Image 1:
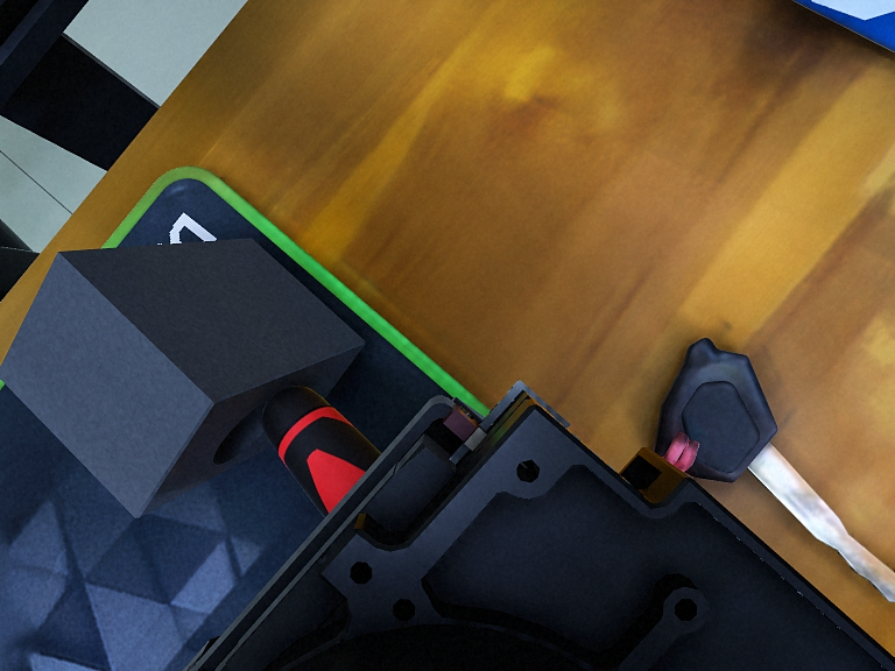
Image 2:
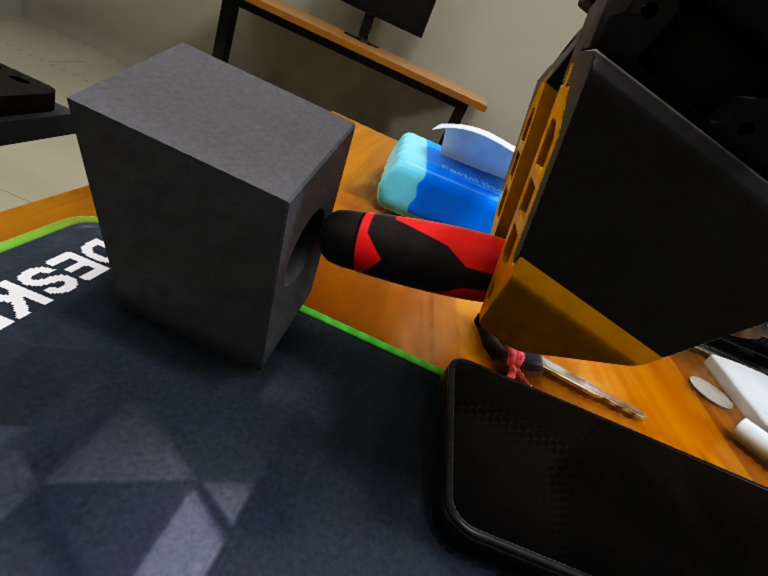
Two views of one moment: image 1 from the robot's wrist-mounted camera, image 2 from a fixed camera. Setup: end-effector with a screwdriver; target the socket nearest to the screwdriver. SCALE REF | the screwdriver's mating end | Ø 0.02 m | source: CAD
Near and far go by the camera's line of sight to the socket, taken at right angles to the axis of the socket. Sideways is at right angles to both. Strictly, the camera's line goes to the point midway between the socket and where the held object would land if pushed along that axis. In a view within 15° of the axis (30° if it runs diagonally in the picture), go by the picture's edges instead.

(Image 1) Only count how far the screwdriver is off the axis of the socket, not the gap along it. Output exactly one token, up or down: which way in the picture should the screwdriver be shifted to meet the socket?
down

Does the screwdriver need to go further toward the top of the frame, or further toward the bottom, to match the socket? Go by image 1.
Further toward the bottom

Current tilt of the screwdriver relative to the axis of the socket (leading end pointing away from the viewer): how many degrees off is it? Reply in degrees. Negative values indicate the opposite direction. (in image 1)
13.4

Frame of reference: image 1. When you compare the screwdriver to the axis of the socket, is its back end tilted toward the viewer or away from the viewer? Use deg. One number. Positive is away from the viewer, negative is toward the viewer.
-13.4

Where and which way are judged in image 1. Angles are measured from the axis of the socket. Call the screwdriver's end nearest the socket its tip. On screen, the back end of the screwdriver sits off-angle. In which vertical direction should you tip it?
Up

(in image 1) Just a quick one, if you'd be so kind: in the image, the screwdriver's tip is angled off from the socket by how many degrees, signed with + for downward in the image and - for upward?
-5.1°
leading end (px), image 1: (279, 399)
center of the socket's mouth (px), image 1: (249, 430)
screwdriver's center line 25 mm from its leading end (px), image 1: (337, 467)
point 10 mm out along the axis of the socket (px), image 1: (276, 456)
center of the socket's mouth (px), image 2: (304, 247)
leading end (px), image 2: (322, 233)
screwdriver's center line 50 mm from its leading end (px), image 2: (487, 269)
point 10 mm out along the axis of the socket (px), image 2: (337, 262)
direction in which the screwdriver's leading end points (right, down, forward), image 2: [-0.96, -0.23, 0.14]
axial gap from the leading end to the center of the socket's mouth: 0.9 mm
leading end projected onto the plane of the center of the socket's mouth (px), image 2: (319, 231)
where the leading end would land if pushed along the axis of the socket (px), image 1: (276, 397)
